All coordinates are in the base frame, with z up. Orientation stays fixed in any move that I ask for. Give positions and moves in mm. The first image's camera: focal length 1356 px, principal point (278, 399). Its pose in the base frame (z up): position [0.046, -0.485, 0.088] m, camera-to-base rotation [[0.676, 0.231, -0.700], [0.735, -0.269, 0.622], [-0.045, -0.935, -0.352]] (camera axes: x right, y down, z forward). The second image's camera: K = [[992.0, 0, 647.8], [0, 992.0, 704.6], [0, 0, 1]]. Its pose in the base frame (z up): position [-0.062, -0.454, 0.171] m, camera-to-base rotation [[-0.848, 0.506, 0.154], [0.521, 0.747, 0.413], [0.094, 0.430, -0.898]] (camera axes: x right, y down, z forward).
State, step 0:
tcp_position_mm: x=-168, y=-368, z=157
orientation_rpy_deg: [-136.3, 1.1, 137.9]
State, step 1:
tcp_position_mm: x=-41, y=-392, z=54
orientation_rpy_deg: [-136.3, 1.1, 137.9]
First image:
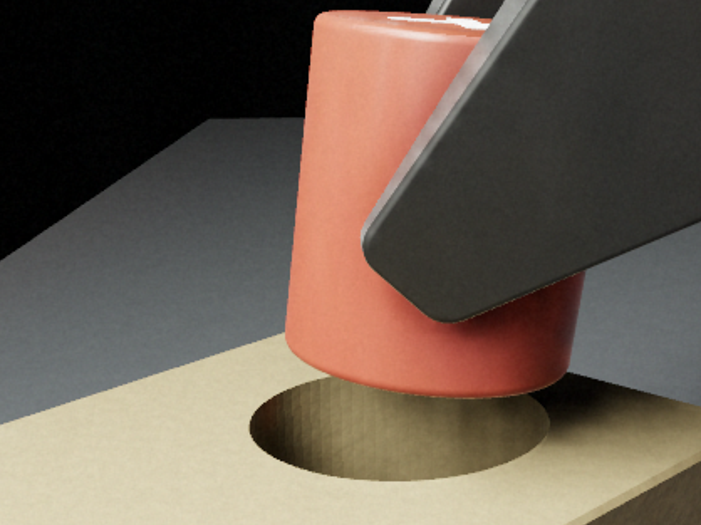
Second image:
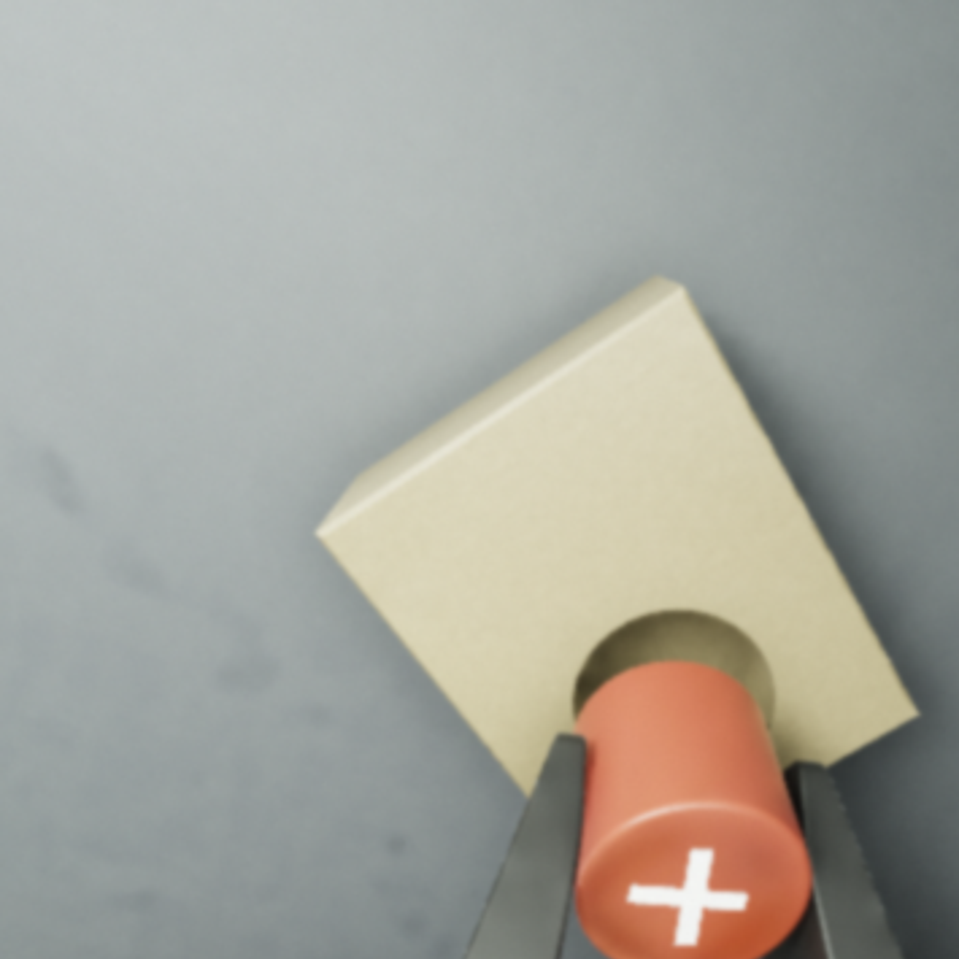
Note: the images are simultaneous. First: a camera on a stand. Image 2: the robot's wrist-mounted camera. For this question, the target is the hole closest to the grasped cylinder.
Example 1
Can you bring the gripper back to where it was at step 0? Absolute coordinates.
x=-168, y=-368, z=157

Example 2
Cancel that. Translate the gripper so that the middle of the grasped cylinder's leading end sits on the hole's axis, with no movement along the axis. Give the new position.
x=-44, y=-393, z=54

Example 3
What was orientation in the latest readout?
[-136.3, 1.1, 137.9]
